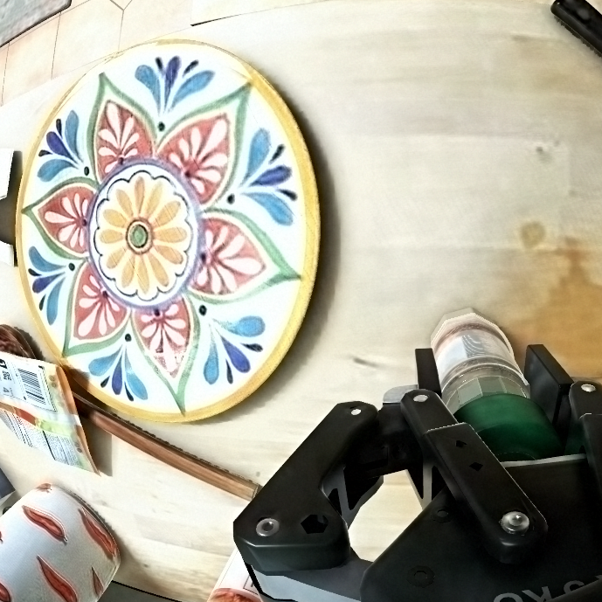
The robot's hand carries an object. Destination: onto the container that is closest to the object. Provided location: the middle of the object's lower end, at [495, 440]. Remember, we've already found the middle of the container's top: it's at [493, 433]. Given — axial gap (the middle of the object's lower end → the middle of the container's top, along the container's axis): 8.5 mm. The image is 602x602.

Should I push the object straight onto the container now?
Not yet. Tilt the object's tail end 8.9° closer to the camera, pivoting on its leading end. Move the object 2.2 mm farther from the camera. Then push it straight on.
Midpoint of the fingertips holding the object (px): [478, 367]
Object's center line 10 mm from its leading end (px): [500, 459]
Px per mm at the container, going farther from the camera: 2.3
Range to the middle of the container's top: 15.7 cm
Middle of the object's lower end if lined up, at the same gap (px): [496, 445]
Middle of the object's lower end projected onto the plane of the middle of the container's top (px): [491, 428]
